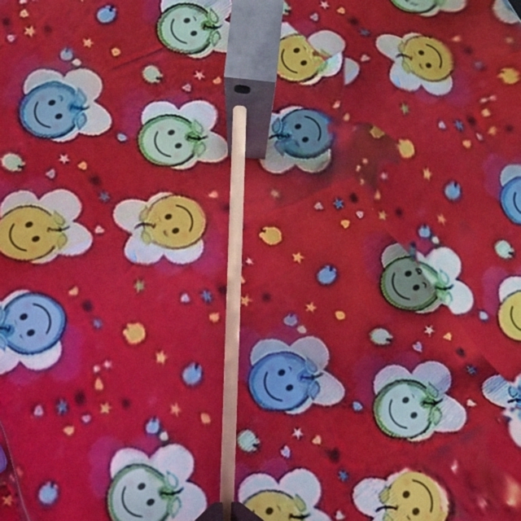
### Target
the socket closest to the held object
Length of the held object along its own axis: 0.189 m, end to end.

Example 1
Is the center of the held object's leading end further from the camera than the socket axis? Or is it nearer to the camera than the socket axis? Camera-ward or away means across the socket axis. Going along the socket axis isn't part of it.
further

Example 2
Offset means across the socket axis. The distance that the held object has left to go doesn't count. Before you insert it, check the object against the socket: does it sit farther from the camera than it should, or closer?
Farther

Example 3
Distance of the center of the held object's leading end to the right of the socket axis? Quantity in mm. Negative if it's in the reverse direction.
0

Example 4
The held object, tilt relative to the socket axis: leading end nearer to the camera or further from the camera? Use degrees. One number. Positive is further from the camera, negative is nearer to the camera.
0

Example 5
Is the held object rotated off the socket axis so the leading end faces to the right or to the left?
left

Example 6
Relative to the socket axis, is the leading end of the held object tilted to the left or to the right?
left
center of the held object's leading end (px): [239, 108]
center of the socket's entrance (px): [242, 89]
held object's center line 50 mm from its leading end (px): [235, 246]
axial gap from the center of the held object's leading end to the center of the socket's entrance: 6 mm
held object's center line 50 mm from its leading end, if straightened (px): [225, 246]
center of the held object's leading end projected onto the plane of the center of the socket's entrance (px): [241, 92]
